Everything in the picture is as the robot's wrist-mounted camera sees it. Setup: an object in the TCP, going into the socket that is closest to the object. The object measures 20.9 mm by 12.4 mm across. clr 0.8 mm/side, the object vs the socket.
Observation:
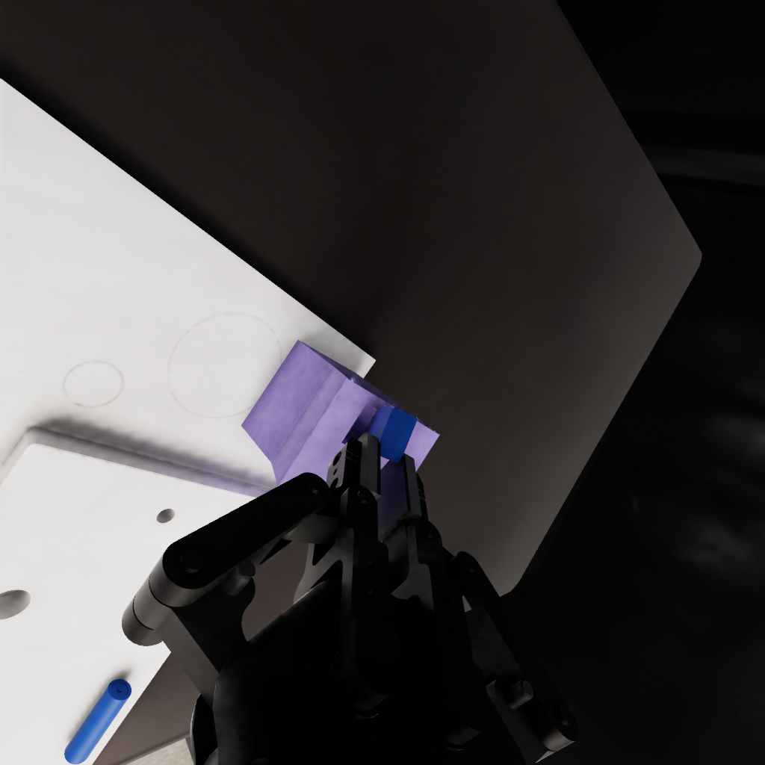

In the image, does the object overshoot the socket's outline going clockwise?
No.
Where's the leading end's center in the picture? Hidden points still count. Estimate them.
(377, 428)
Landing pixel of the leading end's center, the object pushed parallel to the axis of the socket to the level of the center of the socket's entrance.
(374, 425)
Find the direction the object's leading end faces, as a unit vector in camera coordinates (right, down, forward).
[-0.32, -0.01, 0.95]
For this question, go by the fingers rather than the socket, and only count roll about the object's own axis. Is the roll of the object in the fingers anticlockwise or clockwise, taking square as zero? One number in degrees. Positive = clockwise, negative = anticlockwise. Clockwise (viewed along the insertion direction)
-6.6
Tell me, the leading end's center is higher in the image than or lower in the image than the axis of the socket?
Higher
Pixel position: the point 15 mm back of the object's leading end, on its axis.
(387, 432)
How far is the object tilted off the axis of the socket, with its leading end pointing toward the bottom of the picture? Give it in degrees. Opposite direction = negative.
12.4
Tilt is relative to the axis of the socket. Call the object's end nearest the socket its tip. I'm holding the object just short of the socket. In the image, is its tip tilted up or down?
Down
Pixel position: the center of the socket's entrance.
(365, 429)
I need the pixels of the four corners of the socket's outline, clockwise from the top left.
(366, 403), (389, 416), (364, 455), (341, 442)
